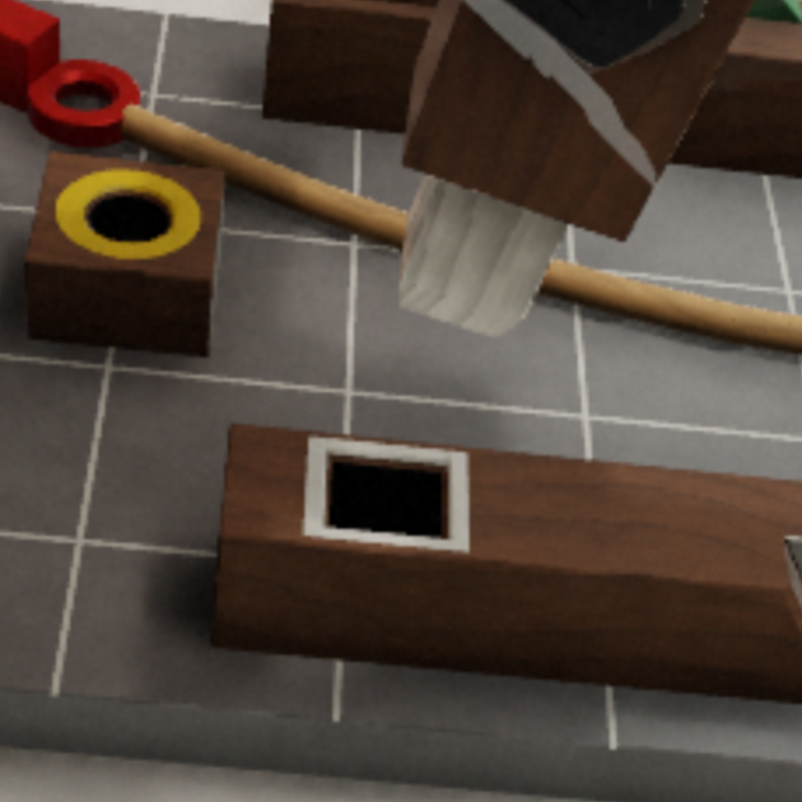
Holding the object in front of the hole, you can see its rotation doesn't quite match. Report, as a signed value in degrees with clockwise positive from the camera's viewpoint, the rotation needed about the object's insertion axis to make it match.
-5 degrees

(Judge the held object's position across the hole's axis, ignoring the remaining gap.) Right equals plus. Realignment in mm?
-2 mm

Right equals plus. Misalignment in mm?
2 mm

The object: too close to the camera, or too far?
Too close

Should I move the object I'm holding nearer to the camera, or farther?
I should move it farther.

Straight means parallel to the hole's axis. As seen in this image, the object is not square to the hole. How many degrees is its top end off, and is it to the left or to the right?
11 degrees, to the right

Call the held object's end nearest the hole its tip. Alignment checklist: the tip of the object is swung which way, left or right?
left
